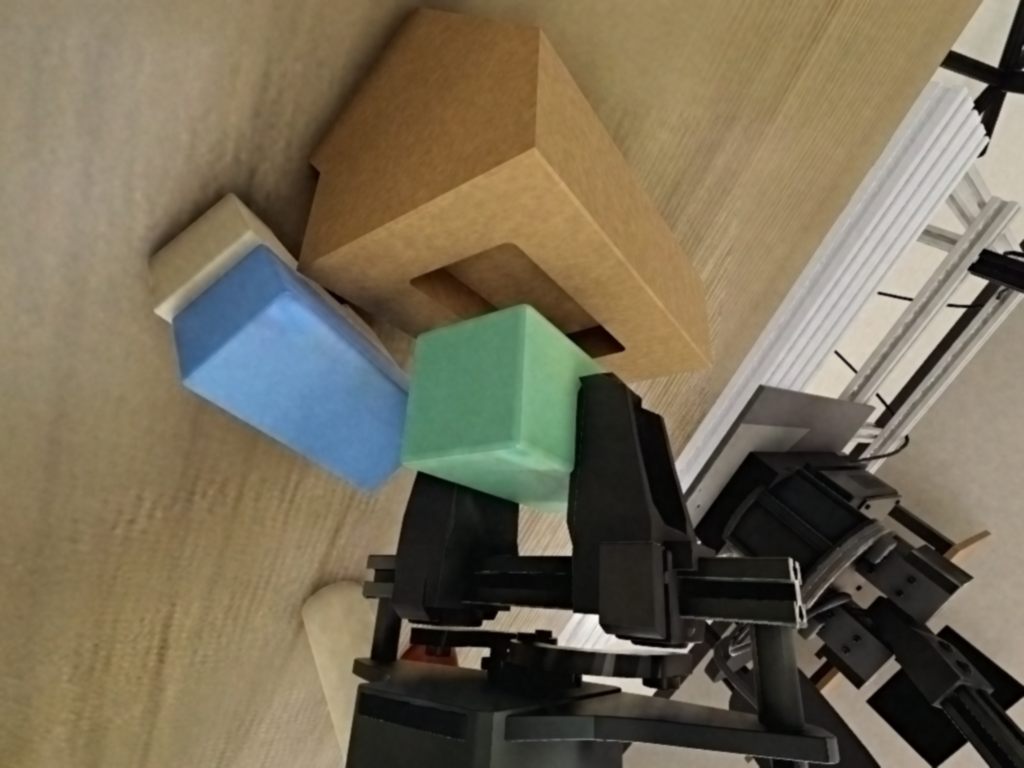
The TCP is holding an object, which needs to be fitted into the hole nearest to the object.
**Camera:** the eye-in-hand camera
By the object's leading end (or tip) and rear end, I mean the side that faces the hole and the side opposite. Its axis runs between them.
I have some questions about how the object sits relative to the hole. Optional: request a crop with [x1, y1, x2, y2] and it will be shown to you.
[240, 120, 660, 540]
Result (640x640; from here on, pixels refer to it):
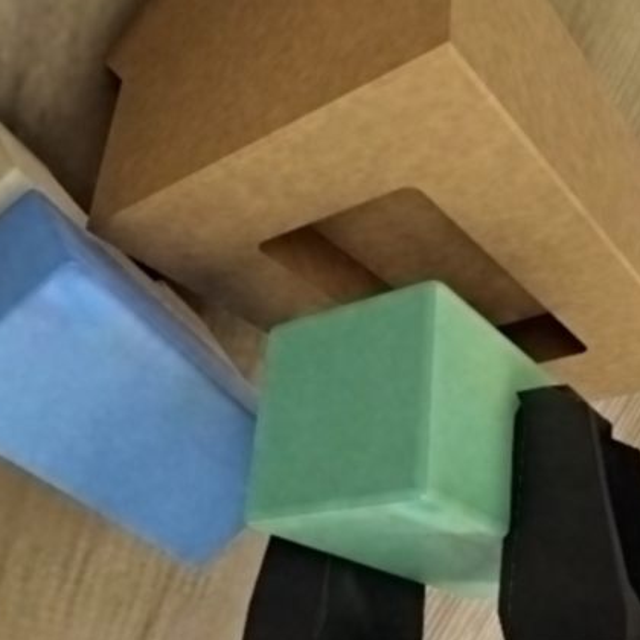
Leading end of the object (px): [457, 378]
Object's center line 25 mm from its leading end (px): [452, 530]
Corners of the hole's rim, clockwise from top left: [253, 246], [410, 180], [592, 350], [457, 382]
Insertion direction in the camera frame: [0.05, -0.92, 0.39]
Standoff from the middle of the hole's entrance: 15.4 mm
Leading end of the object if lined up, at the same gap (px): [435, 384]
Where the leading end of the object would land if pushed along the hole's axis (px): [459, 296]
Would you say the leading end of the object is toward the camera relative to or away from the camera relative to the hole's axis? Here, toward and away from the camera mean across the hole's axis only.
Toward
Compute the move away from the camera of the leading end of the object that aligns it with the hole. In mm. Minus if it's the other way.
2.7
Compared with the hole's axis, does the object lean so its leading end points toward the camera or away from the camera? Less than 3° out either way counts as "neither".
neither
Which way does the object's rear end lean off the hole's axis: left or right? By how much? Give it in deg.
0°
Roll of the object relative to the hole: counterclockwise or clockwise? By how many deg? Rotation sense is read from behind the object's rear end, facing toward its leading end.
Clockwise, 1°
